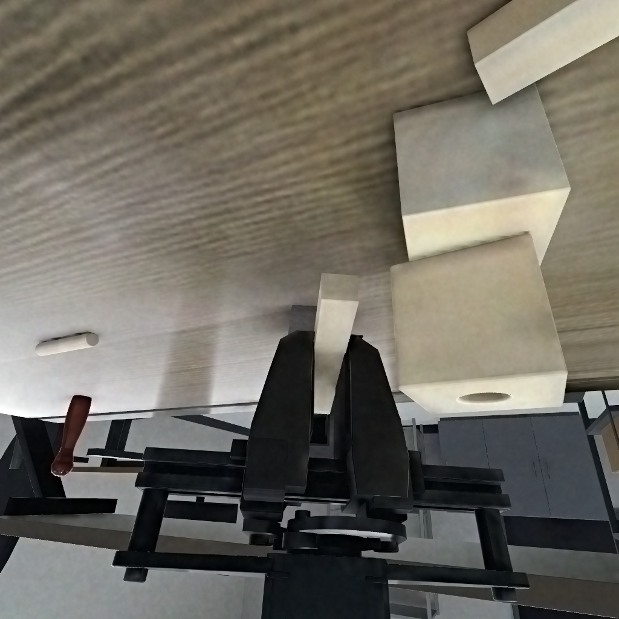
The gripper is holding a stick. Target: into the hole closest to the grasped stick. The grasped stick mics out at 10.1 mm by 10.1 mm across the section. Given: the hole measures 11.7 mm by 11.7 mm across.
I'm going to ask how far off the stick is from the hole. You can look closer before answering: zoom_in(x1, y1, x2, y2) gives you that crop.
zoom_in(260, 340, 390, 470)
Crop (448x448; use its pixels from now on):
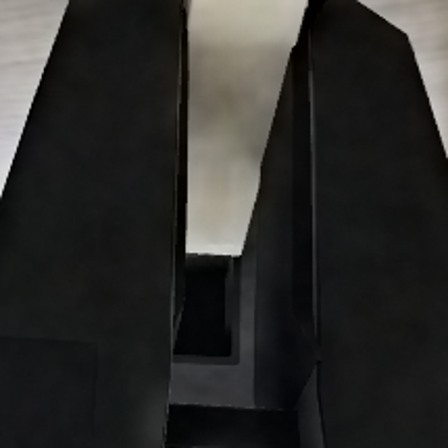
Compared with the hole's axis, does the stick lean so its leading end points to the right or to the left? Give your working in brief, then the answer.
Leading end at [199, 214]
30 mm back along its center line: [224, 80]
If it were straight, that would be at [211, 147]
The difference has a component of 15.5 px to the right
At about 10.05 px/mm, that's 15.5 / 10.05 = 1.5 mm
Its tail end leans asin(1.5 / 30) = 3° that way, so its leading end points to the left
So: Left
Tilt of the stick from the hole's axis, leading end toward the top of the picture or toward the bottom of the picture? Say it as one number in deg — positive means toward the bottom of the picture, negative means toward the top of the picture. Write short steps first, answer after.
Leading end at [199, 214]
30 mm back along its center line: [224, 80]
If it were straight, that would be at [211, 147]
The difference has a component of 70.4 px toward the top of the picture
At about 9.73 px/mm, that's 70.4 / 9.73 = 7.2 mm
Its tail end leans asin(7.2 / 30) = 14° that way, so its leading end points toward the bottom of the picture
So: +14
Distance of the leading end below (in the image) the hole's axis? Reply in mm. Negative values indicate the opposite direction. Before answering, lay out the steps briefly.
Leading end at [199, 214], hole at [183, 303]
Gap along the axis ≈ 4.8 mm
Pushed straight in, it lands at [197, 222]
Its miss has a component of 80.5 px toward the top of the picture
Scale that way ≈ 8.47 px/mm
Offset = 80.5 / 8.47 = 9.5 mm
So: -9.5
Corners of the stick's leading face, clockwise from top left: [158, 173], [241, 178], [241, 257], [154, 251]
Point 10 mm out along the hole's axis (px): [185, 289]
